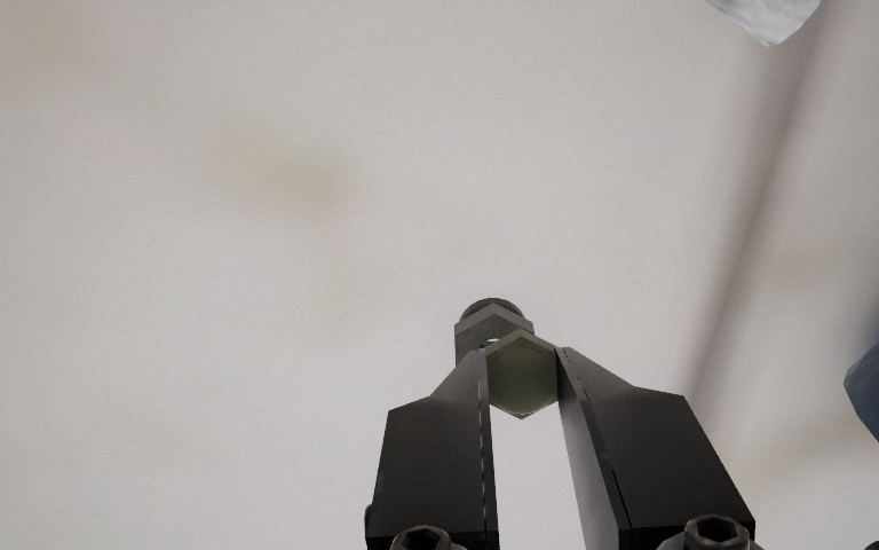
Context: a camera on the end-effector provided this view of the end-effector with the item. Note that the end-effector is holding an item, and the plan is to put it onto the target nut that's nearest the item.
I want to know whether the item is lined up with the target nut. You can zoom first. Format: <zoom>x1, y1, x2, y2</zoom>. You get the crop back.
<zoom>430, 190, 680, 440</zoom>
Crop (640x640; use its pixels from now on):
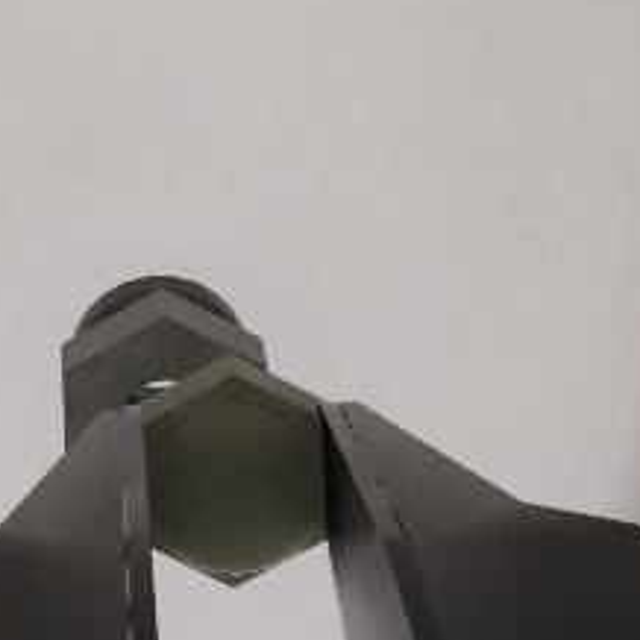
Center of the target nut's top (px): (167, 428)
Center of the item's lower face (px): (229, 454)
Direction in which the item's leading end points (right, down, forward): [0.02, -0.35, 0.94]
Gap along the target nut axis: 8.3 mm
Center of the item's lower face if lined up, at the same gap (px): (173, 485)
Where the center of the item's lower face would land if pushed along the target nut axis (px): (220, 398)
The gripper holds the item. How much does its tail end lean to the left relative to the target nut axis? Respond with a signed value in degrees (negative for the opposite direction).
0.0
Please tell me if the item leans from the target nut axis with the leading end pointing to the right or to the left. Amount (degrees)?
0.0°
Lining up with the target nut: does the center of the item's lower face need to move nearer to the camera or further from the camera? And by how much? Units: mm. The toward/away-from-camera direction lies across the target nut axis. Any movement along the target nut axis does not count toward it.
Further, 1.7 mm
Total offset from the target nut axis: 4.2 mm
